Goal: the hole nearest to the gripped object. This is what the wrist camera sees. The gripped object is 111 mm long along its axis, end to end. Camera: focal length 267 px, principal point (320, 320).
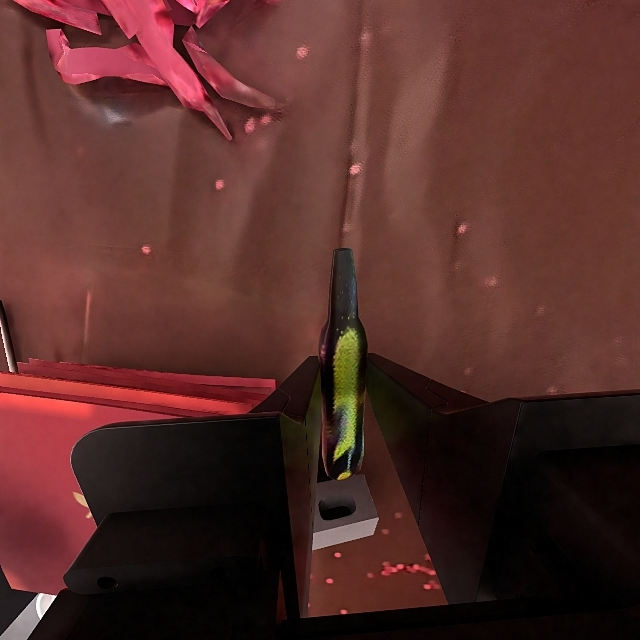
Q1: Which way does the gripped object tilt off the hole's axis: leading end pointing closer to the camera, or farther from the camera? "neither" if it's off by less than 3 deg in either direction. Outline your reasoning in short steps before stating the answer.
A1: If it were straight, the gripped object would be seen about 28° from end-on
It's seen about 34° from end-on
Its rear end leans 34 - 28 = 6° farther from the camera, so its leading end points closer to the camera
Answer: Closer
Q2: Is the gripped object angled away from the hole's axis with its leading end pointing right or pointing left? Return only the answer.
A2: Right
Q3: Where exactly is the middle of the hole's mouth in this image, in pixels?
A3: (337, 506)
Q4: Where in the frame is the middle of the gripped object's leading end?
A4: (342, 474)
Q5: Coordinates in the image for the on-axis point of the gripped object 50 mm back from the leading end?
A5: (343, 397)
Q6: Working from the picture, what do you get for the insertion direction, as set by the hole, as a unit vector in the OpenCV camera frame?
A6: [-0.04, 0.85, 0.53]
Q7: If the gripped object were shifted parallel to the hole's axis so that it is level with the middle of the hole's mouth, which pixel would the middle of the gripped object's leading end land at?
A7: (338, 506)
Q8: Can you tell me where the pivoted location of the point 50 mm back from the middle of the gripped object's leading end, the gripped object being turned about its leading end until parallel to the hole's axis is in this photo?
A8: (352, 407)
